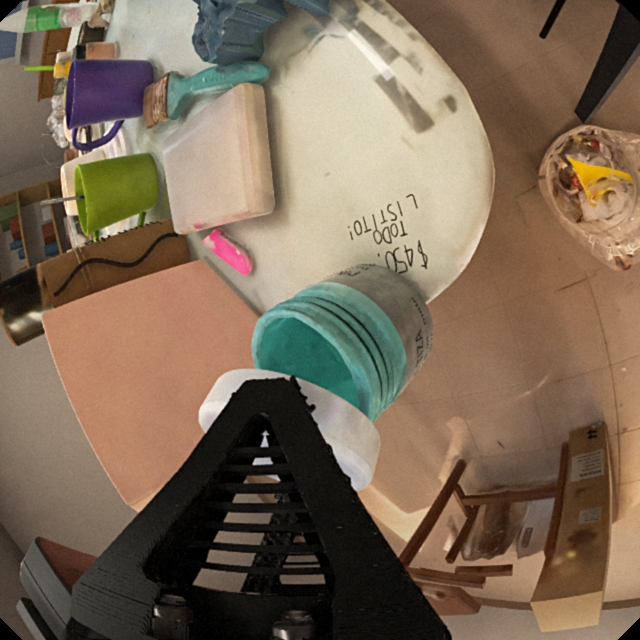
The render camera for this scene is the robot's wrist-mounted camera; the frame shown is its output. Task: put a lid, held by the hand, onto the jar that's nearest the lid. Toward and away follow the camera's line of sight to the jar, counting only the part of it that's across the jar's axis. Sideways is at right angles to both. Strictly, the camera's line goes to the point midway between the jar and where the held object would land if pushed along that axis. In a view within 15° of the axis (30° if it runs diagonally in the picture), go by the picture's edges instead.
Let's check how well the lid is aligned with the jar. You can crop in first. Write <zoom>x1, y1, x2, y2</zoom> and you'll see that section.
<zoom>140, 220, 460, 540</zoom>
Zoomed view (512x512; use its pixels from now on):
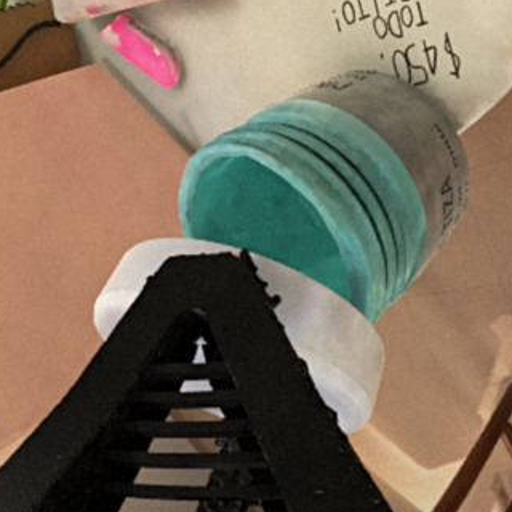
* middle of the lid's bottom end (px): [246, 327]
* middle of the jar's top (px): [259, 259]
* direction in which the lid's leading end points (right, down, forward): [0.30, -0.66, 0.69]
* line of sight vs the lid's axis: 67 degrees
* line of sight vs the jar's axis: 56 degrees
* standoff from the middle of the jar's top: 16.5 mm
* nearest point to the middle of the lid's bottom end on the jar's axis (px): [215, 291]
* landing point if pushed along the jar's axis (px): [287, 291]
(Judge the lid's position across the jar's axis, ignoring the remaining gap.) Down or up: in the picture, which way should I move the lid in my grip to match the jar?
up
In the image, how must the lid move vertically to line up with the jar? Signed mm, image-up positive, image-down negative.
+11.7 mm
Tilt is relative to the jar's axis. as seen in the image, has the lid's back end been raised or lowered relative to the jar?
it's been lowered.
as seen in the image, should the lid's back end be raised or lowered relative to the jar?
it should be raised.
